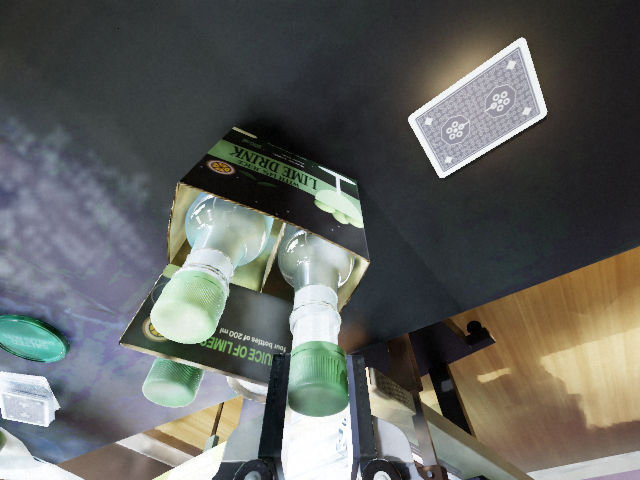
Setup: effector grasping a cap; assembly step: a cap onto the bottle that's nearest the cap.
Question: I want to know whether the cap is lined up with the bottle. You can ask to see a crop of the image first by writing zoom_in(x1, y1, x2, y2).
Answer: zoom_in(250, 320, 350, 420)
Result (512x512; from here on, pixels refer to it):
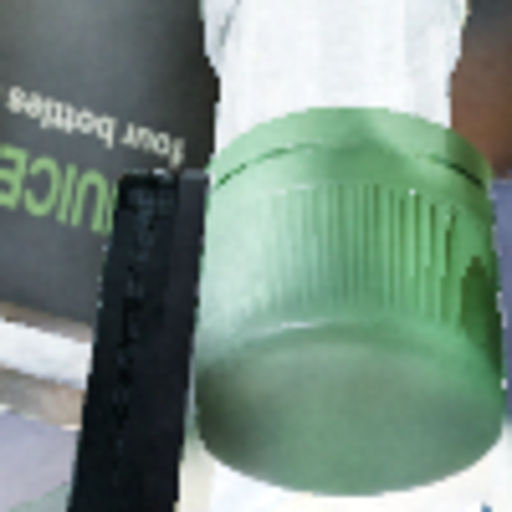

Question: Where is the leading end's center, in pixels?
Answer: (349, 197)

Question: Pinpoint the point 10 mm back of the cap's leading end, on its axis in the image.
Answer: (349, 310)

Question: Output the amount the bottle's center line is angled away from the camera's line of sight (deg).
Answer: 55 degrees

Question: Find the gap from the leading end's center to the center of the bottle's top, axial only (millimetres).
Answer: 3.7 mm

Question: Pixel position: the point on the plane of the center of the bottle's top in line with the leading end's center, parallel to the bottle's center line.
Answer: (350, 159)

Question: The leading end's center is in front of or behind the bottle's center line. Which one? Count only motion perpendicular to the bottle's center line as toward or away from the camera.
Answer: in front
